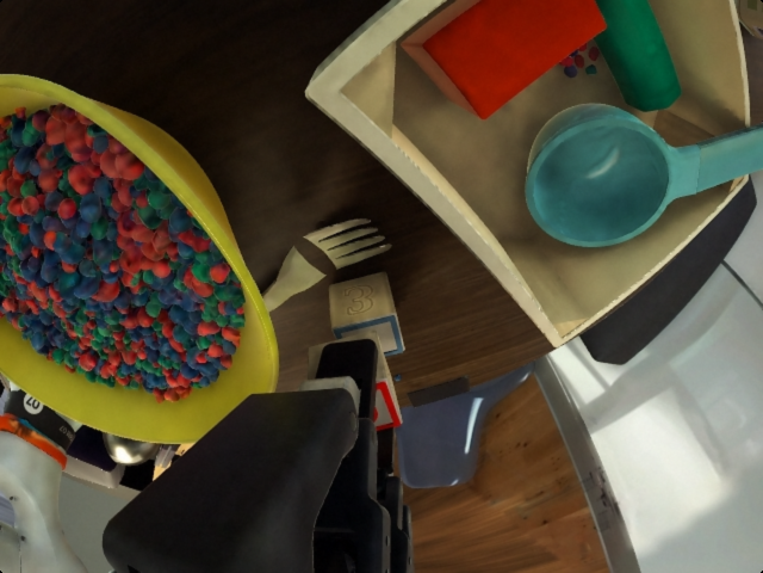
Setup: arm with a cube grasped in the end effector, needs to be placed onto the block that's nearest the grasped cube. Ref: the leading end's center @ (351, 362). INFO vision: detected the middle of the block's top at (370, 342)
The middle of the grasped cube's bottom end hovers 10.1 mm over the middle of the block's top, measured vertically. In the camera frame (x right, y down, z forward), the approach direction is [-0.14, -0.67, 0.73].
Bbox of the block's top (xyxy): [332, 316, 404, 365]
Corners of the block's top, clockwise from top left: (332, 331), (395, 316), (404, 352), (349, 365)
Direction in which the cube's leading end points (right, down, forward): [-0.15, -0.50, 0.85]
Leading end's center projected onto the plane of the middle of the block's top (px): (349, 344)
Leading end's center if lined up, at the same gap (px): (373, 360)
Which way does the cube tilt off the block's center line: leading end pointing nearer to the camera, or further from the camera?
Further
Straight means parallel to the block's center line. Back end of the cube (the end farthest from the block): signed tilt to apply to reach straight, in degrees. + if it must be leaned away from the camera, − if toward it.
12.0°
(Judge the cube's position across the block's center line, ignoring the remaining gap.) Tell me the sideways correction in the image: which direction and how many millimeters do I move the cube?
Right, 9.8 mm
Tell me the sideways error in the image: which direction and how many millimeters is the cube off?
Left, 9.8 mm
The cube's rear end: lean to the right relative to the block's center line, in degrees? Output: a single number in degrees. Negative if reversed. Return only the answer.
0.9
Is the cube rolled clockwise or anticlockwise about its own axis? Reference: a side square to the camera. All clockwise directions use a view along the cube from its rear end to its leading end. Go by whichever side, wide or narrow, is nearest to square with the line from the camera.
Anticlockwise
